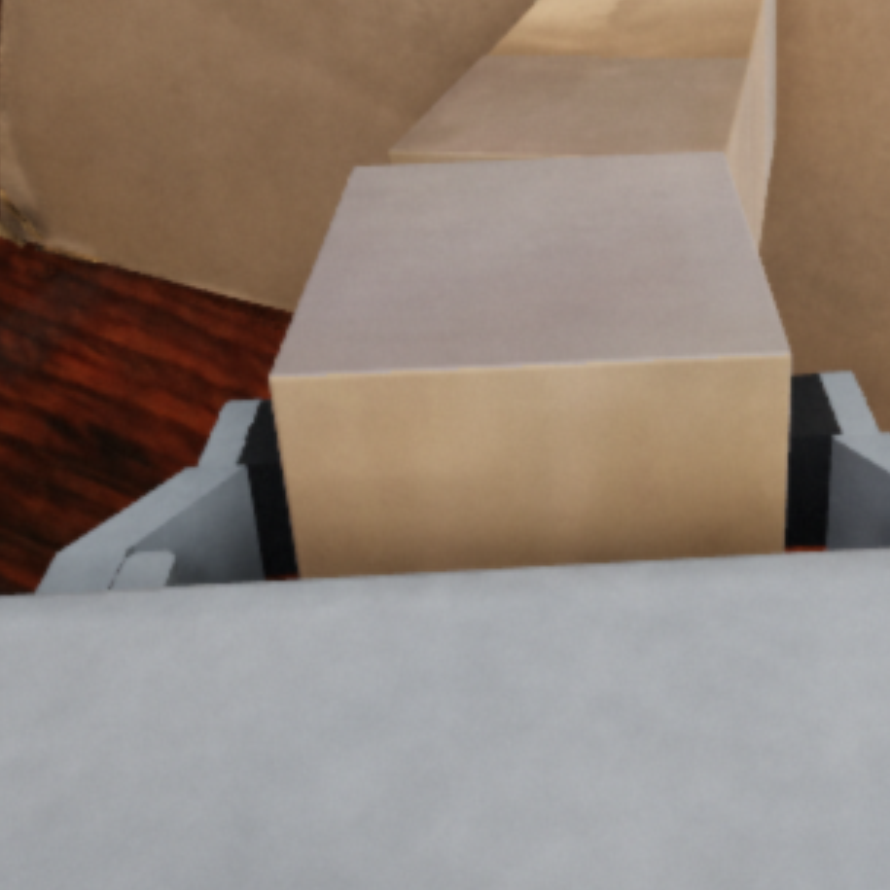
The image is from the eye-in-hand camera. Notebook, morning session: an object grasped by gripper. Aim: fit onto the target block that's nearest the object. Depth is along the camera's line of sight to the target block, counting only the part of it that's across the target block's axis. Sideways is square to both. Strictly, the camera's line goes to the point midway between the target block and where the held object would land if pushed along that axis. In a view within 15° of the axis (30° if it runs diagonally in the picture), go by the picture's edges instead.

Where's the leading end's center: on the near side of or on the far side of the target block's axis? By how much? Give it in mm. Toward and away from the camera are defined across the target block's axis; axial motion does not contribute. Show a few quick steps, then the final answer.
Leading end at [547, 325], target block at [561, 318]
Gap along the axis ≈ 9.2 mm
Pushed straight on, it lands at [559, 299]
Its miss has a component of 16.4 px to the near side
Scale that way ≈ 5.0 px/mm
Offset = 16.4 / 5.0 = 3.3 mm
Answer: Near side, 3.3 mm

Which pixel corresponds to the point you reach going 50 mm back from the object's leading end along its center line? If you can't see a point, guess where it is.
[542, 527]

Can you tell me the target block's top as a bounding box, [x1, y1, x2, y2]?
[384, 149, 730, 479]

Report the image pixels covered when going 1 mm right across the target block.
5.7

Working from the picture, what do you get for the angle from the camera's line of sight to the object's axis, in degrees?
31°

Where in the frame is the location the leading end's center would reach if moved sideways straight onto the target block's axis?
[549, 344]

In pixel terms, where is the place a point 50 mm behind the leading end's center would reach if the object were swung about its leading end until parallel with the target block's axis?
[460, 514]
